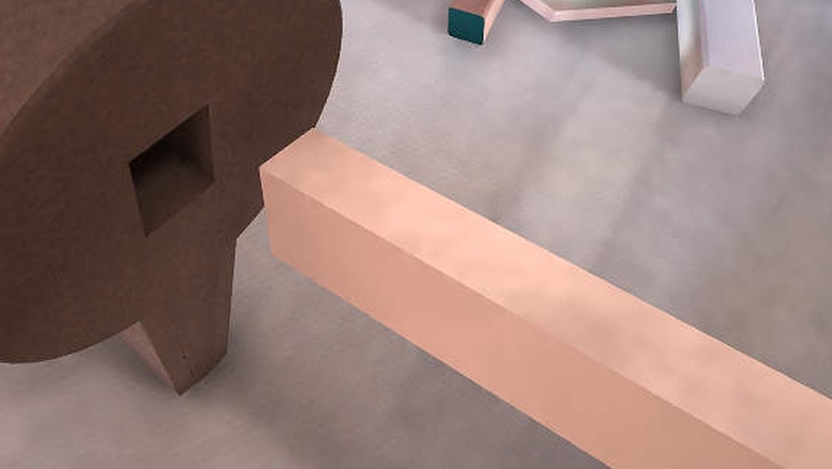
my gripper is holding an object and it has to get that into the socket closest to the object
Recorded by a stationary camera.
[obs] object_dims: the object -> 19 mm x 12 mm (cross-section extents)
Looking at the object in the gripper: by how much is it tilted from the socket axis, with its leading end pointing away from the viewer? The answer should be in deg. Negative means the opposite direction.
13
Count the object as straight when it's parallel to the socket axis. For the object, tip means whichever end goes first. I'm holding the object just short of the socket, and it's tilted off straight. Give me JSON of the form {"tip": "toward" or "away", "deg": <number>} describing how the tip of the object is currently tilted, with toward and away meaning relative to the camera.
{"tip": "away", "deg": 13}
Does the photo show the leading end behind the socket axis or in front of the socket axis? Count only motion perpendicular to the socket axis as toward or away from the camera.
Behind
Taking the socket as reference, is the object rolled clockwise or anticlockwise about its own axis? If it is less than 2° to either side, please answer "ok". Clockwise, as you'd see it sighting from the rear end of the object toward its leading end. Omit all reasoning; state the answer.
Clockwise
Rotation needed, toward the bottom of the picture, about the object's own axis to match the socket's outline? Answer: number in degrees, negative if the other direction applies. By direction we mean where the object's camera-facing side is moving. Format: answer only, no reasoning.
7
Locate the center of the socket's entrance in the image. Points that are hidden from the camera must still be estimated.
x=175, y=173
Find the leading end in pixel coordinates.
x=291, y=192
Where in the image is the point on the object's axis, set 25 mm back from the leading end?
x=414, y=263
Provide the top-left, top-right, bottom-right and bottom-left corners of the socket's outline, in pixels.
x=128, y=162, x=208, y=103, x=214, y=182, x=145, y=238
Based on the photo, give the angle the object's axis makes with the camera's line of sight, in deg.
57
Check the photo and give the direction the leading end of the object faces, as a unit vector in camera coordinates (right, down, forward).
[-0.77, -0.44, 0.46]
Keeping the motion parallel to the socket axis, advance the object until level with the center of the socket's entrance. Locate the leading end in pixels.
x=225, y=136
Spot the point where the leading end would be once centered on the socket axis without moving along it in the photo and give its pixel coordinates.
x=242, y=232
